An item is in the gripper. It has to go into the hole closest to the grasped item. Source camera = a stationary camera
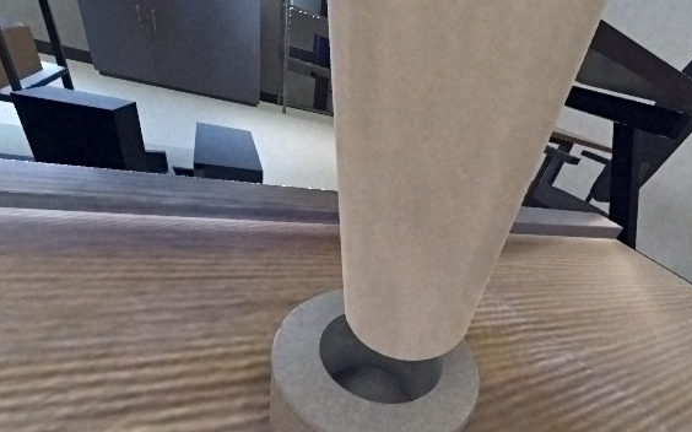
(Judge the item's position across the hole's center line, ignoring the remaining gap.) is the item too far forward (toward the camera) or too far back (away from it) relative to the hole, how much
too far back, 3.1 mm
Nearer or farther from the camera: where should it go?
nearer
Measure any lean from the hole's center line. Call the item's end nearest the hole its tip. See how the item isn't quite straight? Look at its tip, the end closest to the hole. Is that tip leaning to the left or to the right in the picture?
Right
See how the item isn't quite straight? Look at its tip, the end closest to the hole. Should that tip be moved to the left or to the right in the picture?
Left
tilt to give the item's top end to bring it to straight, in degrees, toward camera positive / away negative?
-13.8°
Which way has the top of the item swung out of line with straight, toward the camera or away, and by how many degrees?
Toward the camera, 13.8°
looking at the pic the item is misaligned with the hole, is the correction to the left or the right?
to the left
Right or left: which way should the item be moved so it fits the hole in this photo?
left
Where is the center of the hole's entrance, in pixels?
(383, 349)
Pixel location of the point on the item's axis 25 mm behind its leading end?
(424, 218)
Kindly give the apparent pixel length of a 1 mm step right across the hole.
3.9
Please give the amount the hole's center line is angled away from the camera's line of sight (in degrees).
45.2
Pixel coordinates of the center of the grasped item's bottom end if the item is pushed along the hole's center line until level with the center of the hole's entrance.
(395, 344)
